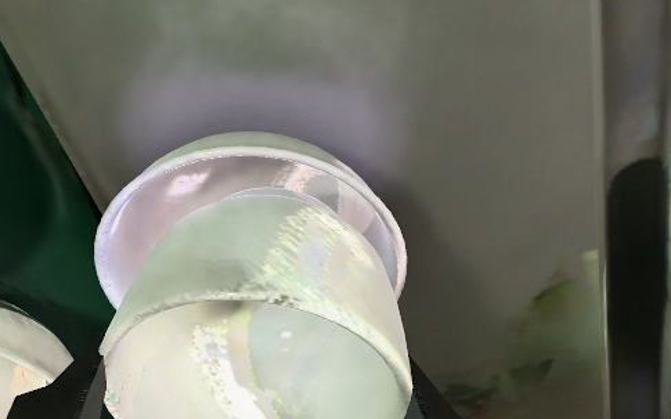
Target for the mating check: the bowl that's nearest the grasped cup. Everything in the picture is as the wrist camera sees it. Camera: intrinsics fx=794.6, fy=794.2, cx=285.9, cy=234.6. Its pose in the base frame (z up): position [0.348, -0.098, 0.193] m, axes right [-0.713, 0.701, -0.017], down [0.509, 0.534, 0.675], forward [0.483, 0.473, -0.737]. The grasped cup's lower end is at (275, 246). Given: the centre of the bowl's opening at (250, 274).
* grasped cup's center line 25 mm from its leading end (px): (264, 316)
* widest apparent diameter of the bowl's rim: 295 px
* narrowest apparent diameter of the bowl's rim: 208 px
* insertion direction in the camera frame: [0.02, -0.68, 0.74]
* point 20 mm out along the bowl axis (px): (246, 328)
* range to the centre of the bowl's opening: 22.6 cm
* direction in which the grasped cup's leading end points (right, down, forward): [0.09, -0.68, 0.73]
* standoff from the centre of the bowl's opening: 4.0 mm
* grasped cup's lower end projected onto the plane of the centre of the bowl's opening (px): (275, 236)
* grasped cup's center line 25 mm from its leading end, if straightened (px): (272, 316)
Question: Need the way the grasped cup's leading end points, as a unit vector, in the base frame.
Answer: [-0.06, 0.04, -1.00]
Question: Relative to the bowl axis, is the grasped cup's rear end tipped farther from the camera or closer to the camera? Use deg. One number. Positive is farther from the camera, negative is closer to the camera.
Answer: +1
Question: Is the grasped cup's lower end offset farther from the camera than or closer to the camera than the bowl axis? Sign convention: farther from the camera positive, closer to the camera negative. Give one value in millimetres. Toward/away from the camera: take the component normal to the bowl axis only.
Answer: -15.3
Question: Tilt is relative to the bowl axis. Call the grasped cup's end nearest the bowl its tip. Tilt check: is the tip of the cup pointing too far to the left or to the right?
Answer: right
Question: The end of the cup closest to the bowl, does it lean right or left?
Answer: It leans right.
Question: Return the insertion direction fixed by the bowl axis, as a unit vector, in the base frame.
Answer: [0.00, 0.00, -1.00]
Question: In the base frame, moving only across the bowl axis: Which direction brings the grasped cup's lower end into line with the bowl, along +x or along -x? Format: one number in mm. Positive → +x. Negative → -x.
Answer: +15.6
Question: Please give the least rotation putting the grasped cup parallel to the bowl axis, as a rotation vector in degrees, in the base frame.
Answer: [-3, -3, 0]
